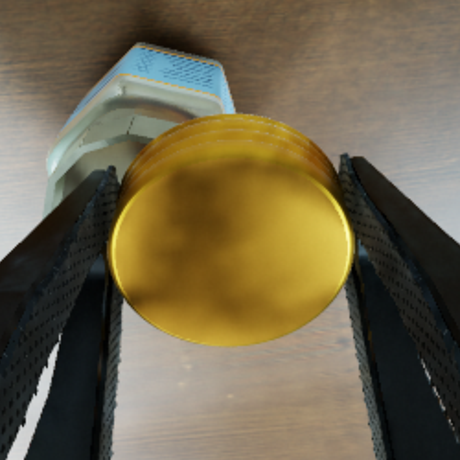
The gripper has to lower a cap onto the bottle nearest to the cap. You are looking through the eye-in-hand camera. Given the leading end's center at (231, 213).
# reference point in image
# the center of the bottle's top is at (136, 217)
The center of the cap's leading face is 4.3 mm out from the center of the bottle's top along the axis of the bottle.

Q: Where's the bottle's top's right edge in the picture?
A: (227, 227)
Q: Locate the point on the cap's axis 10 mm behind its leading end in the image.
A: (232, 252)
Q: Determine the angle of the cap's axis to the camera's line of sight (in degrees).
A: 37°
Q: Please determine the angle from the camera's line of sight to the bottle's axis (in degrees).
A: 36°
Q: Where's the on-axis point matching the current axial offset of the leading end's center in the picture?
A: (132, 232)
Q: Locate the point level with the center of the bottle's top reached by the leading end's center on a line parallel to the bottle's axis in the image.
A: (231, 200)
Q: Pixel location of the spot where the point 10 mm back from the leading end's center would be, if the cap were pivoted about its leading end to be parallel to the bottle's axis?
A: (231, 250)
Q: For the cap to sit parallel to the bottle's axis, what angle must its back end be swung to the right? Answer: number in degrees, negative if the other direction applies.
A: -1
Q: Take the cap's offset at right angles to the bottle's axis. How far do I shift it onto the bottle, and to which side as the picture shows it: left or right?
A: 17 mm to the left
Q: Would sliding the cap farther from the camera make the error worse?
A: No
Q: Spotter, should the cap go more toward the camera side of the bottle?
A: No
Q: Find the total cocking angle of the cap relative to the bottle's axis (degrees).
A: 3°
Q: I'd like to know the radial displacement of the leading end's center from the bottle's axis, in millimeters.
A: 18 mm
